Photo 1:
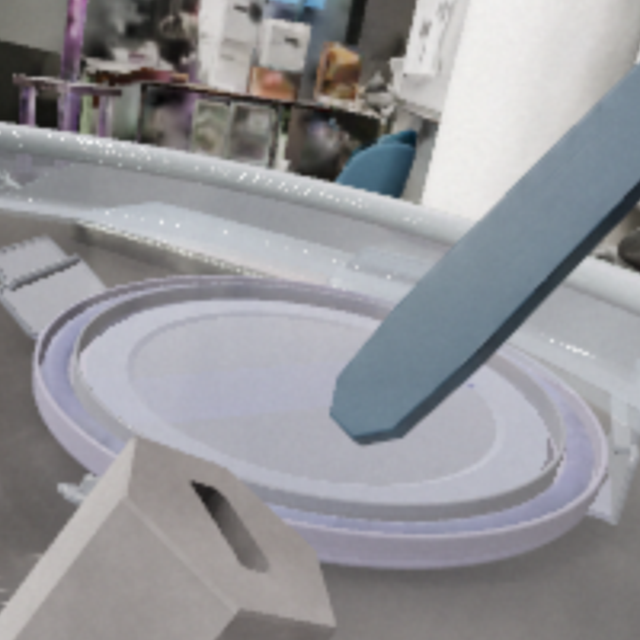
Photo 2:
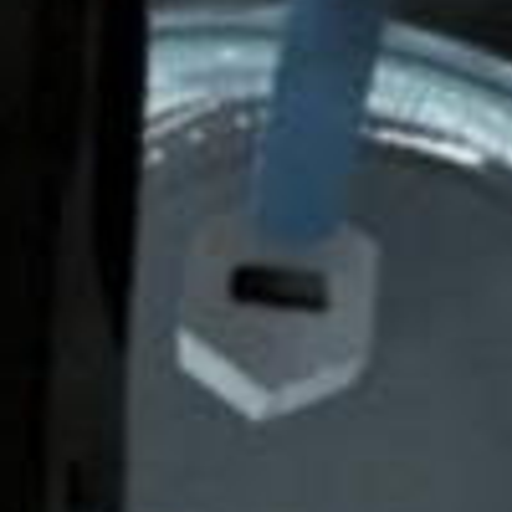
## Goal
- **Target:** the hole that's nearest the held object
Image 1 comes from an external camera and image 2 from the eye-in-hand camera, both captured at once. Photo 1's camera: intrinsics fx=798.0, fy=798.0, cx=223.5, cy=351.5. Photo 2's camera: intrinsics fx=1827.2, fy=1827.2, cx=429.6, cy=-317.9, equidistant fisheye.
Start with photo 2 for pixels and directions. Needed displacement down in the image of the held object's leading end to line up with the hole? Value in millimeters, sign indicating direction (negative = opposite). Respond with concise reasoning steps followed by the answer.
Leading end at (293, 236), hole at (280, 286)
Gap along the axis ≈ 14.2 mm
Pushed straight in, it lands at (287, 259)
Its miss has a component of 28.0 px up in the image
Scale that way ≈ 7.59 px/mm
Offset = 28.0 / 7.59 = 3.7 mm
Answer: 3.7
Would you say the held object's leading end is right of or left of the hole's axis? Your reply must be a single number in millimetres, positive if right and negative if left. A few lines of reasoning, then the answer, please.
Leading end at (293, 236), hole at (280, 286)
Gap along the axis ≈ 14.2 mm
Pushed straight in, it lands at (287, 259)
Its miss has a component of 6.2 px right
Scale that way ≈ 7.86 px/mm
Offset = 6.2 / 7.86 = 0.8 mm
Answer: 0.8
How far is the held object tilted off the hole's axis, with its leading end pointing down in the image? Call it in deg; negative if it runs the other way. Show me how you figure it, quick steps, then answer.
Leading end at (293, 236)
50 mm back along its center line: (323, 45)
If it were straight, that would be at (322, 125)
The difference has a component of 82.0 px up in the image
At about 9.92 px/mm, that's 82.0 / 9.92 = 8.3 mm
Its tail end leans asin(8.3 / 50) = 10° that way, so its leading end points down in the image
Answer: 10
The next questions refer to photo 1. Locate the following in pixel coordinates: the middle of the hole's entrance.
(231, 525)
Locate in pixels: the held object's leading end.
(344, 431)
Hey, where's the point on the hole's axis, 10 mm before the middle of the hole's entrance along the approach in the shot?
(292, 450)
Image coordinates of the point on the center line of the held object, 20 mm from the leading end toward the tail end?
(490, 284)
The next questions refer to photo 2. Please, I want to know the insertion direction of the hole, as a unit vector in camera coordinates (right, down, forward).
[-0.12, 0.49, 0.86]
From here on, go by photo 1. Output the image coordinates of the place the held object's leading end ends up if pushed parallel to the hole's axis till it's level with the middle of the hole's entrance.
(258, 536)
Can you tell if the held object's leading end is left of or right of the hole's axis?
right
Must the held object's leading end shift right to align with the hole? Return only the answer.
no
